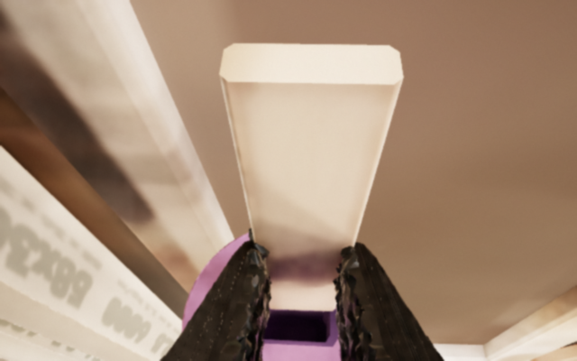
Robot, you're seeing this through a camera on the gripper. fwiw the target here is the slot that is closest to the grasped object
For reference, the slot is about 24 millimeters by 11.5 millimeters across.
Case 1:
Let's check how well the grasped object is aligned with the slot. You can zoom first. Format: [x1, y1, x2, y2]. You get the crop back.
[180, 131, 410, 361]
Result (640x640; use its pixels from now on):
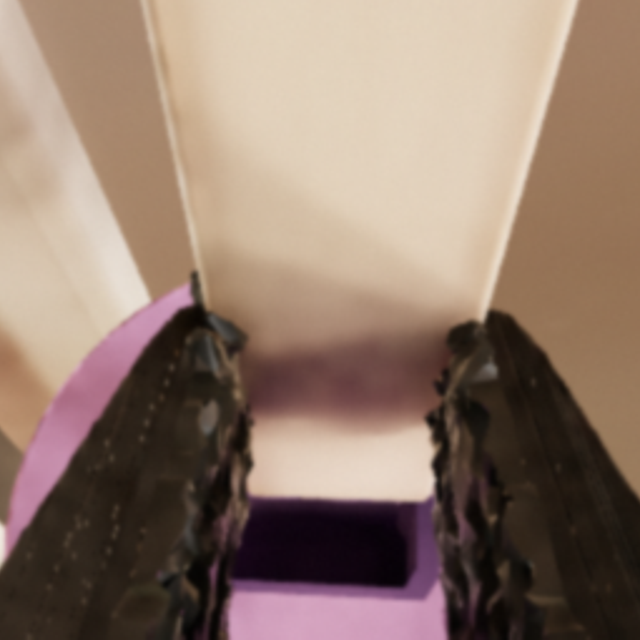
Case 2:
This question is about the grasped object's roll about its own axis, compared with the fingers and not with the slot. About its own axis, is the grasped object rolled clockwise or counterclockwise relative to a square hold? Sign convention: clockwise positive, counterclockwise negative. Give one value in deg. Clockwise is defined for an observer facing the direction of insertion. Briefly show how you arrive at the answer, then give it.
Across its leading end, its midline runs from (243, 465) to (433, 471)
Square in the fingers, that would run from (243, 466) to (433, 470)
So it's rolled about 1° clockwise
Answer: 1
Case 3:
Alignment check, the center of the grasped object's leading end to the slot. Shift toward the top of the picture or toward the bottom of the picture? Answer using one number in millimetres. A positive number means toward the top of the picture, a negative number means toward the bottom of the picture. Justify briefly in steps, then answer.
Leading end at (338, 468), slot at (300, 524)
Gap along the axis ≈ 11.2 mm
Pushed straight in, it lands at (338, 500)
Its miss has a component of 23.1 px toward the top of the picture
Scale that way ≈ 9.89 px/mm
Offset = 23.1 / 9.89 = 2.3 mm
Answer: -2.3
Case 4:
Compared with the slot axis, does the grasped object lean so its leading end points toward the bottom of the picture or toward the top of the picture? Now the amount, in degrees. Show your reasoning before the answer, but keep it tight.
Leading end at (338, 468)
50 mm back along its center line: (347, 217)
If it were straight, that would be at (334, 217)
The difference has a component of 0.2 px toward the bottom of the picture
At about 15.02 px/mm, that's 0.2 / 15.02 = 0.0 mm
Its tail end leans asin(0.0 / 50) = 0° that way
Answer: 0 degrees
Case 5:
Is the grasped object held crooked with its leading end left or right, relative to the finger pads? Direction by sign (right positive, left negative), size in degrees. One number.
0
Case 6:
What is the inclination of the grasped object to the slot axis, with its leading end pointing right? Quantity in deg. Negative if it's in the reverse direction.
-1
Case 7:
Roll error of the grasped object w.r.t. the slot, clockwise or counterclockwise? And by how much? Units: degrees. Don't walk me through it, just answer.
1 degree counterclockwise
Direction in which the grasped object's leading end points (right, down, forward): [0.02, 0.54, 0.84]
